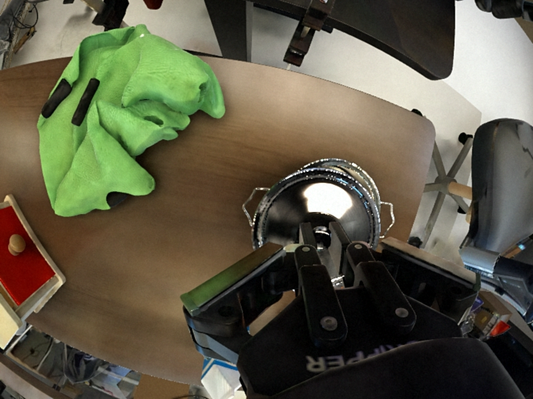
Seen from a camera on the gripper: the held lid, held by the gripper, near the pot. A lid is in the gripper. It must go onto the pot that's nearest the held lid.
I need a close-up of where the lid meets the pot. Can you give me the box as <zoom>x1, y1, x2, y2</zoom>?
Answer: <zoom>170, 100, 430, 360</zoom>
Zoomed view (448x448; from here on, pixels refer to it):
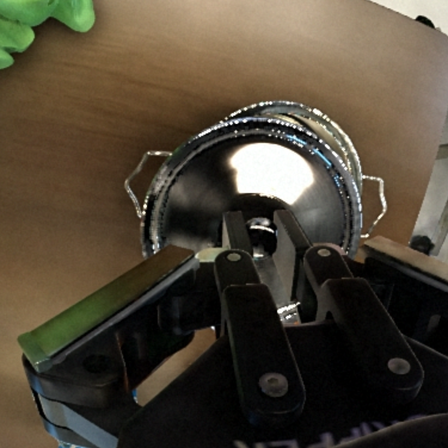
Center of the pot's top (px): (275, 202)
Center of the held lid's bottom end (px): (254, 231)
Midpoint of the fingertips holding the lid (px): (256, 232)
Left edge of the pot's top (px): (173, 206)
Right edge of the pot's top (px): (362, 198)
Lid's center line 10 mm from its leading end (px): (258, 238)
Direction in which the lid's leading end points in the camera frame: [0.05, -0.13, 0.99]
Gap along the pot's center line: 24.6 mm
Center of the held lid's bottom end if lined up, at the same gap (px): (293, 220)
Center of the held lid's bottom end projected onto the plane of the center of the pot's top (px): (240, 212)
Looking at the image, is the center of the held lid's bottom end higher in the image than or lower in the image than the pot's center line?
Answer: Lower
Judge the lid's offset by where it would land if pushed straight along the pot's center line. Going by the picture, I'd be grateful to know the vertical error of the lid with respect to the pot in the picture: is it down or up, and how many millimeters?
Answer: Down, 4.0 mm
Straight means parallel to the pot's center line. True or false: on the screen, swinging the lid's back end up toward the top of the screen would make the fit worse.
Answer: True
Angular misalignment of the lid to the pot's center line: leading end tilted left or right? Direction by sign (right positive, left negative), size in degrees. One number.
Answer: 7.3
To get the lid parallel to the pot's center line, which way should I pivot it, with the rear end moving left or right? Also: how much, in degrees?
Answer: 7.3 degrees right
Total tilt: 10.3 degrees
